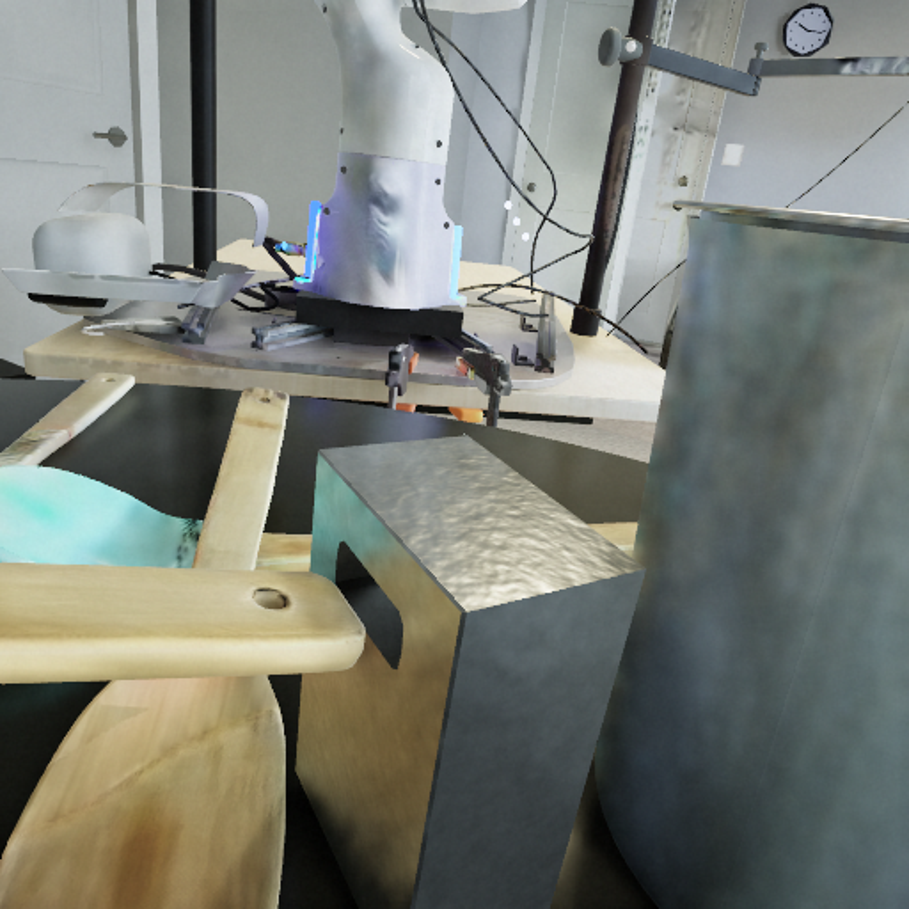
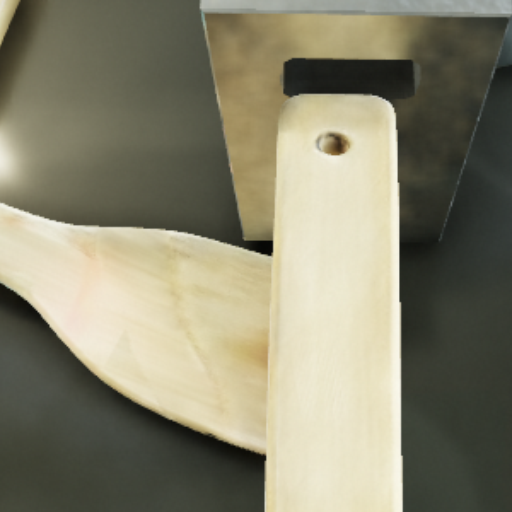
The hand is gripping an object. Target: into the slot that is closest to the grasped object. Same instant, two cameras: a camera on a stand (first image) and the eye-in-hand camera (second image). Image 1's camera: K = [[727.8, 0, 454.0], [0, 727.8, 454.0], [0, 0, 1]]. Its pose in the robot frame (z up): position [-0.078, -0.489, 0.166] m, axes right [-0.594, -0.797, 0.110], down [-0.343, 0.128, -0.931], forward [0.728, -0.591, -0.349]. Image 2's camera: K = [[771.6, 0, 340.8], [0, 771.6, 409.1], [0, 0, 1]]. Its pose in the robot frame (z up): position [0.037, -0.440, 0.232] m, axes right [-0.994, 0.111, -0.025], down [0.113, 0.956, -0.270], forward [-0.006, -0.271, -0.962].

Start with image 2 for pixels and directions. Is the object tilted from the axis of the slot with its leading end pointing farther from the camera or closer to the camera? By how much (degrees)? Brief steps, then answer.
If it were straight, the object would be seen about 53° from end-on
It's seen about 41° from end-on
Its tail end leans 53 - 41 = 12° closer to the camera, so its leading end points farther from the camera
Answer: 12° farther

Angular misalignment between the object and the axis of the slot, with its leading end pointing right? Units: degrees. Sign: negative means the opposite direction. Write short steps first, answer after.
Leading end at (337, 103)
50 mm back along its center line: (336, 283)
If it were straight, that would be at (339, 307)
The difference has a component of 2.1 px left
At about 4.92 px/mm, that's 2.1 / 4.92 = 0.4 mm
Its tail end leans asin(0.4 / 50) = 0° that way
Answer: 0

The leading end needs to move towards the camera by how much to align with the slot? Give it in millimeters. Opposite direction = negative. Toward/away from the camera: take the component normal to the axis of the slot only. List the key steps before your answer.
Image 2: leading end at (337, 103), slot at (350, 79)
Image 1: leading end at (348, 617), slot at (366, 601)
Let g be the gap along the axis, d the offset away from image 2's camera, and s the offset to the right in image 2
s ≈ -3.0 mm
In image 2 it looks 4.8 mm out along the axis: 0.78 g + 0.63 d + 0.01 s = 4.8
In image 1 it looks 2.3 mm across the axis (down is positive): 0.81 d + 0.59 s = 2.3
Solving: g = 2.1 mm, d = 5.0 mm
Answer: 5.0

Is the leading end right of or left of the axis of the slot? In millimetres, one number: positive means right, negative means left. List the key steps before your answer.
Leading end at (337, 103), slot at (350, 79)
Gap along the axis ≈ 2.2 mm
Pushed straight in, it lands at (337, 95)
Its miss has a component of 13.4 px left
Scale that way ≈ 4.46 px/mm
Offset = 13.4 / 4.46 = 3.0 mm
Answer: -3.0
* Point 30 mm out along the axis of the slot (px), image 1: (208, 635)
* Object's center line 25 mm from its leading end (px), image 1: (223, 622)
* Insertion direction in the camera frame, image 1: [0.85, -0.09, 0.51]
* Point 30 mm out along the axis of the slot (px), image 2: (352, 200)
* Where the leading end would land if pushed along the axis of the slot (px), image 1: (358, 615)

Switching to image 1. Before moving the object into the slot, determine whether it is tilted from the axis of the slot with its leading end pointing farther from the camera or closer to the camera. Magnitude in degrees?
6° farther
